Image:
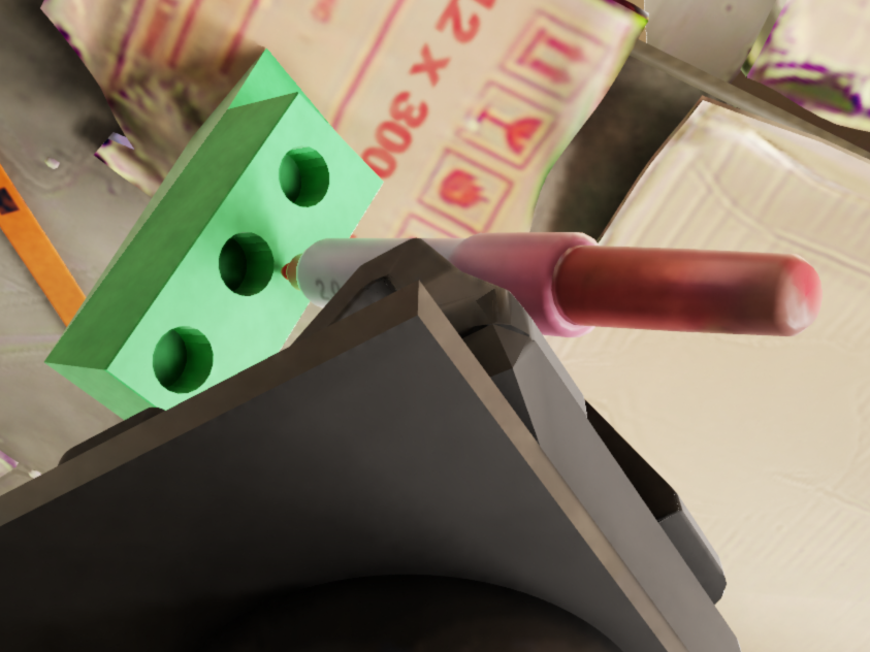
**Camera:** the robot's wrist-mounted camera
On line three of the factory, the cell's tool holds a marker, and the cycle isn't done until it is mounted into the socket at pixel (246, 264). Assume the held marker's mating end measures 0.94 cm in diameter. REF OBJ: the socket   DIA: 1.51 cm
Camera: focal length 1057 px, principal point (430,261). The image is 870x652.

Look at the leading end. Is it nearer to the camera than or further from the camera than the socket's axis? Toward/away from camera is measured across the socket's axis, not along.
further
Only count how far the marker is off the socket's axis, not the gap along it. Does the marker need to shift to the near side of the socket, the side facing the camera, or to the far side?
near
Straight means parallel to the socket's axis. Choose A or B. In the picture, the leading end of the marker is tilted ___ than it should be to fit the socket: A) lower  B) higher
B
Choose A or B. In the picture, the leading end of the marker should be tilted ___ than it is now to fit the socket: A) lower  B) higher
A
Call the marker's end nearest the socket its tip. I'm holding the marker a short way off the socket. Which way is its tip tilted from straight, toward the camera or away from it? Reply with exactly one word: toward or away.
away
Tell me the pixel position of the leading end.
(284,271)
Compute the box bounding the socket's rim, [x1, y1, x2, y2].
[218, 232, 273, 295]
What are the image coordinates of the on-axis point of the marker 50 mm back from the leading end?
(409,277)
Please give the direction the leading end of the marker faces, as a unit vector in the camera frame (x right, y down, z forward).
[-0.62, -0.02, 0.78]
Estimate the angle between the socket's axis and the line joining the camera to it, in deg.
32°
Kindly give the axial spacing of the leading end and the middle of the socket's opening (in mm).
0.9 mm
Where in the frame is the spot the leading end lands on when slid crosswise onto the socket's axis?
(248,263)
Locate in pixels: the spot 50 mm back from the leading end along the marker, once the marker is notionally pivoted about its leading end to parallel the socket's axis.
(419,267)
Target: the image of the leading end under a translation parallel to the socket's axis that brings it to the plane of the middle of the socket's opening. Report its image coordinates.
(282,271)
